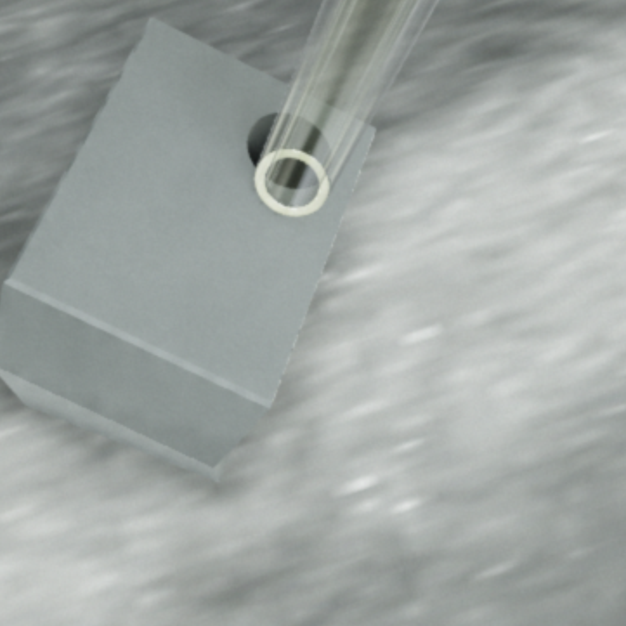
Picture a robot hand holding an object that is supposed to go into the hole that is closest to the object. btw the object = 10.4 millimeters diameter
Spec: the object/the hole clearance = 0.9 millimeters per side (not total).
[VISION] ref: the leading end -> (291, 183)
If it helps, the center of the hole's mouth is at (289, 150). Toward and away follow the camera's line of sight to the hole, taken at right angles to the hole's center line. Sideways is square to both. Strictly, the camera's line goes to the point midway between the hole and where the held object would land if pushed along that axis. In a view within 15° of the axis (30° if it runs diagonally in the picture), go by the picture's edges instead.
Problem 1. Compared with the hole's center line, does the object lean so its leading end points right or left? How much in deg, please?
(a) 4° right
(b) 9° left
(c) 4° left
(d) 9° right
a
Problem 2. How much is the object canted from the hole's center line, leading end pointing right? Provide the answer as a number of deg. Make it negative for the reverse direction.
4
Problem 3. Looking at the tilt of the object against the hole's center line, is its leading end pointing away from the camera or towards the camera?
away
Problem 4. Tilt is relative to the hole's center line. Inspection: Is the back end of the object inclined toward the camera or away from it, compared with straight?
The back end is inclined 6° toward the camera.
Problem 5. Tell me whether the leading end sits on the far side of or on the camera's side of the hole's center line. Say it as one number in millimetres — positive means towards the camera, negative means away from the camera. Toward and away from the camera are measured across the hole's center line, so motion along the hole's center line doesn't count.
5.2
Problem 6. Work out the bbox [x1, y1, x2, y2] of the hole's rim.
[247, 112, 331, 188]
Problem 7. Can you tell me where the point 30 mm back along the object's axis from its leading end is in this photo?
(355, 49)
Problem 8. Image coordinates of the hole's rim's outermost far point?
(308, 120)
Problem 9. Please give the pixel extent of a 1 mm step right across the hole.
7.3
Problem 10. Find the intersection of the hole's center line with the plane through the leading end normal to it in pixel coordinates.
(291, 147)
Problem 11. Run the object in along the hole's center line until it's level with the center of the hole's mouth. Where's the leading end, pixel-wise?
(289, 186)
